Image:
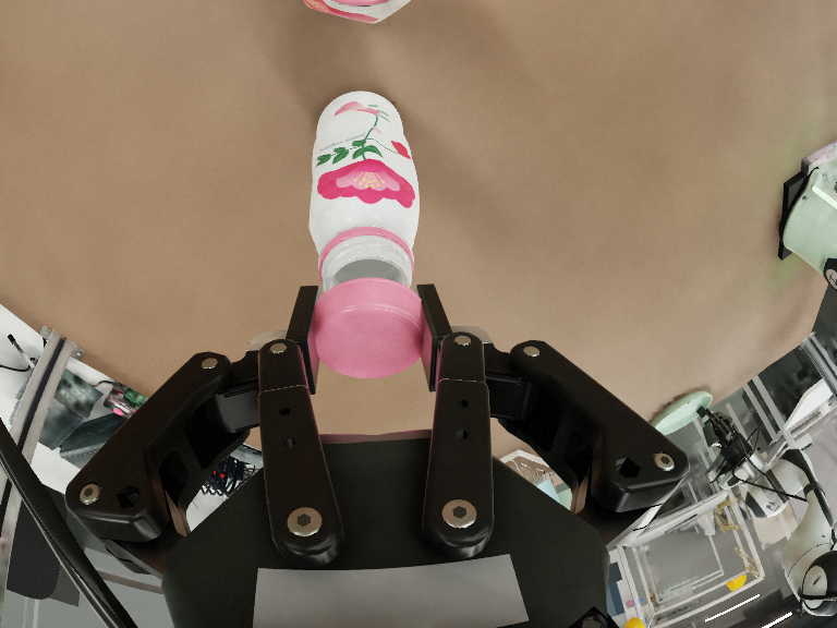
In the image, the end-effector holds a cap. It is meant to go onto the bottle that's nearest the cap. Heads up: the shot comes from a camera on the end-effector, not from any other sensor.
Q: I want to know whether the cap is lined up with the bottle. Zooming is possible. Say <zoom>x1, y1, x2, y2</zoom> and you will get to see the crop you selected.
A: <zoom>230, 210, 460, 440</zoom>
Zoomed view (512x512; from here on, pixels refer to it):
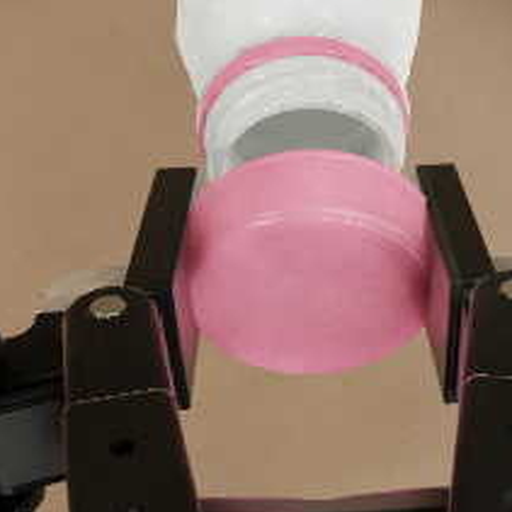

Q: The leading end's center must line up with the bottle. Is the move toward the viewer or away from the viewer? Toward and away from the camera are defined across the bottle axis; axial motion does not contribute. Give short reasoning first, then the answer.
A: Leading end at [310, 246], bottle at [307, 175]
Gap along the axis ≈ 22.4 mm
Pushed straight on, it lands at [304, 155]
Its miss has a component of 20.9 px toward the viewer
Scale that way ≈ 4.17 px/mm
Offset = 20.9 / 4.17 = 5.0 mm
Final answer: Away
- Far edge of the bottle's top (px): [311, 242]
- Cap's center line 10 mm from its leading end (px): [312, 293]
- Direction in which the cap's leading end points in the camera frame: [-0.12, -0.71, 0.69]
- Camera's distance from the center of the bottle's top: 16.4 cm
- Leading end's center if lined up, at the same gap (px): [313, 267]
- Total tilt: 1°
